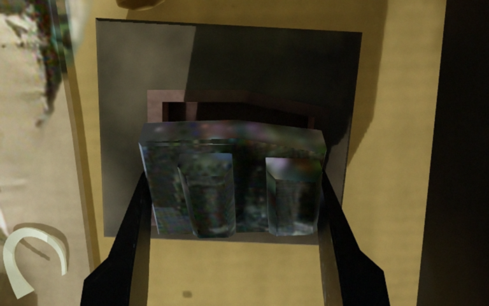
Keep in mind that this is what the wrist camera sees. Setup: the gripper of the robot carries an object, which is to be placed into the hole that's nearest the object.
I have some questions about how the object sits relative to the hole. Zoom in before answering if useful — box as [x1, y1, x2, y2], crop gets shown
[70, 10, 340, 280]
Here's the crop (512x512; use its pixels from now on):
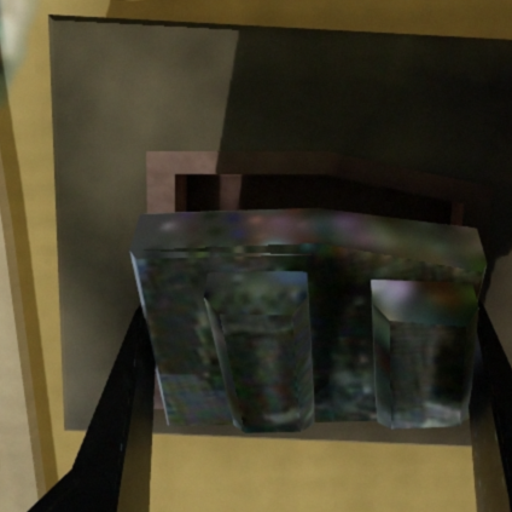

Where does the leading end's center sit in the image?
x=310, y=302

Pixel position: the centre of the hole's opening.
x=315, y=287

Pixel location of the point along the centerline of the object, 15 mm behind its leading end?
x=311, y=367

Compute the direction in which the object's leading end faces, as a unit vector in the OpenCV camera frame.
[-0.03, -0.66, 0.75]

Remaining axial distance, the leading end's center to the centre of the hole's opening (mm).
Can't tell exactly when looking along the axis: about 0 to 14 mm. A side view would settle it.

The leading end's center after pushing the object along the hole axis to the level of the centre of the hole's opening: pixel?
x=311, y=287

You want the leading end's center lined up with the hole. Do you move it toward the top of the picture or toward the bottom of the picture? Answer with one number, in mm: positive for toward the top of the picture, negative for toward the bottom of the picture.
0.0

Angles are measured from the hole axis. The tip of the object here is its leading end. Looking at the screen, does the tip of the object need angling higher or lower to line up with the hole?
Lower

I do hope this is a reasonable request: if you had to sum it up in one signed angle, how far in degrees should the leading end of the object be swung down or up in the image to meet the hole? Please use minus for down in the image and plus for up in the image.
-28.2°

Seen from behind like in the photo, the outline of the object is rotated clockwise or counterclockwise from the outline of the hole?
counterclockwise
